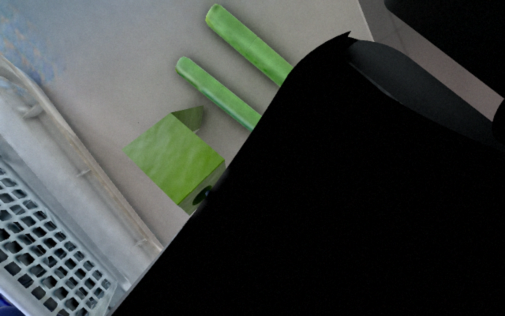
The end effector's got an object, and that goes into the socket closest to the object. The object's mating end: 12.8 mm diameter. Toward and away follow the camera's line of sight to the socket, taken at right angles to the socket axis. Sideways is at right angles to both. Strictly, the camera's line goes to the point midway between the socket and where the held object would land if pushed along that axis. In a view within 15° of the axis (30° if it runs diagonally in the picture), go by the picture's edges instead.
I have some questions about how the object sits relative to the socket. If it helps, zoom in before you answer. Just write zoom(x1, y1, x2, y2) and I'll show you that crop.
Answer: zoom(150, 160, 250, 260)
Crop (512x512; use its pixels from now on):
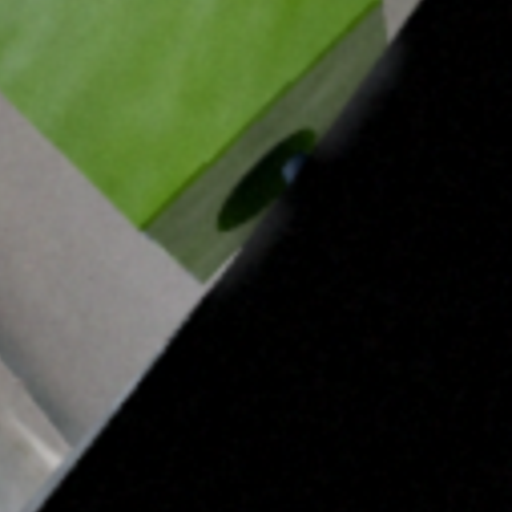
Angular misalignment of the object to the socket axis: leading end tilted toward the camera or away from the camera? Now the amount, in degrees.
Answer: 0 deg
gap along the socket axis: 3.0 mm
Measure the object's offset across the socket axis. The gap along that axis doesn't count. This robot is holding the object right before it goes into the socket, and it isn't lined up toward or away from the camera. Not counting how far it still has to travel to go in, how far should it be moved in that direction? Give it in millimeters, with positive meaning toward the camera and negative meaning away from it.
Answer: -7.6 mm
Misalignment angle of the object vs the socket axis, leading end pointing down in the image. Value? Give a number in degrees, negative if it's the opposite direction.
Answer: +1
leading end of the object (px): (293, 162)
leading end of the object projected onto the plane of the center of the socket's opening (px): (273, 143)
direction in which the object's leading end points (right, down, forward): [-0.76, -0.61, 0.23]
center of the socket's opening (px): (267, 180)
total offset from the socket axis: 8.3 mm
